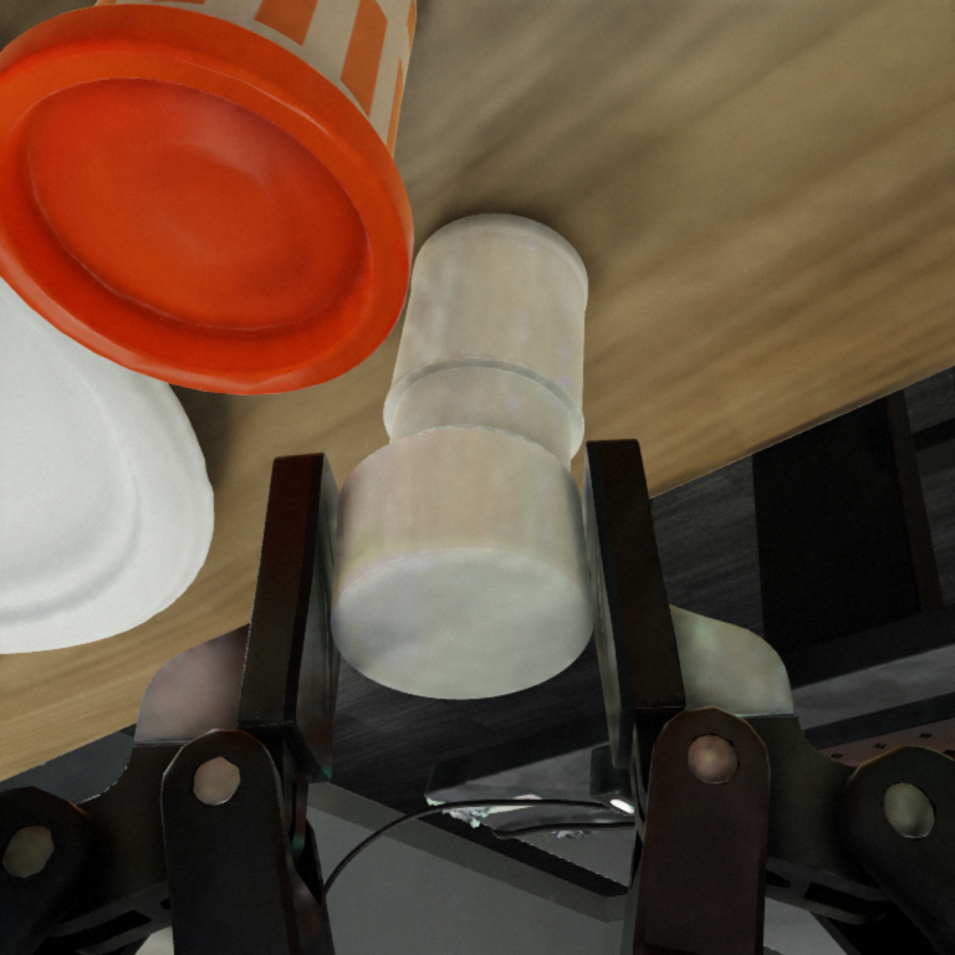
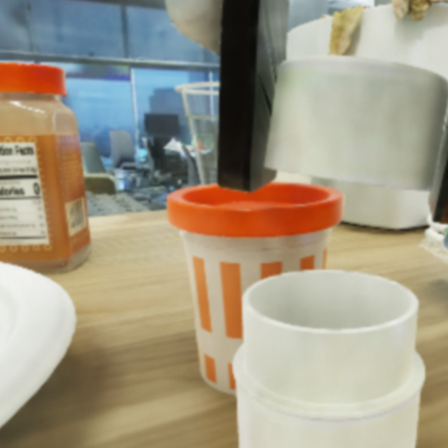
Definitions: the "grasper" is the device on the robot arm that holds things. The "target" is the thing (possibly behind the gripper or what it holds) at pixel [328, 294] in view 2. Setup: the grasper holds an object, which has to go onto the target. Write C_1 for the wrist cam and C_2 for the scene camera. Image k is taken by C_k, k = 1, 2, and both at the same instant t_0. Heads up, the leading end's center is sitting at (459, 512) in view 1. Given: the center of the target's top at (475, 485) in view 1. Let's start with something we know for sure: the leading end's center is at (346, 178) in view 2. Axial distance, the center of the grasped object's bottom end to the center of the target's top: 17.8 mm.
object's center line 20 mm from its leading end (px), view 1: (462, 638)
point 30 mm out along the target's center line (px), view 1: (453, 656)
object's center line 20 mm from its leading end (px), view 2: (363, 72)
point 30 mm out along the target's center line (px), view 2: (330, 111)
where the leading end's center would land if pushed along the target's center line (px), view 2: (344, 265)
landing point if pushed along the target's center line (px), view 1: (473, 412)
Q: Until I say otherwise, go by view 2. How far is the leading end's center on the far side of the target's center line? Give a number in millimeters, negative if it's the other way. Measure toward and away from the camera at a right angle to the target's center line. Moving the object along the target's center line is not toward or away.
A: 18
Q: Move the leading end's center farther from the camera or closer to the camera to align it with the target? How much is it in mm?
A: closer, 18 mm
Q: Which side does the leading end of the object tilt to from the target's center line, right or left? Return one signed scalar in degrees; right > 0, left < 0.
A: -8.3
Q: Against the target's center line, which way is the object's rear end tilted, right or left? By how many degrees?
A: right, 8.3°
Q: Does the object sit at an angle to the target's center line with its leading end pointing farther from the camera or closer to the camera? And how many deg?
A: closer, 4.3°
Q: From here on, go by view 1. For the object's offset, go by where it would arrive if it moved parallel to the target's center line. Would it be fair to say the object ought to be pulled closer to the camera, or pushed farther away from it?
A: pushed
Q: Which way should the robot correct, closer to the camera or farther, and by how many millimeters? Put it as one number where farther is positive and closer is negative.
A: +18 mm
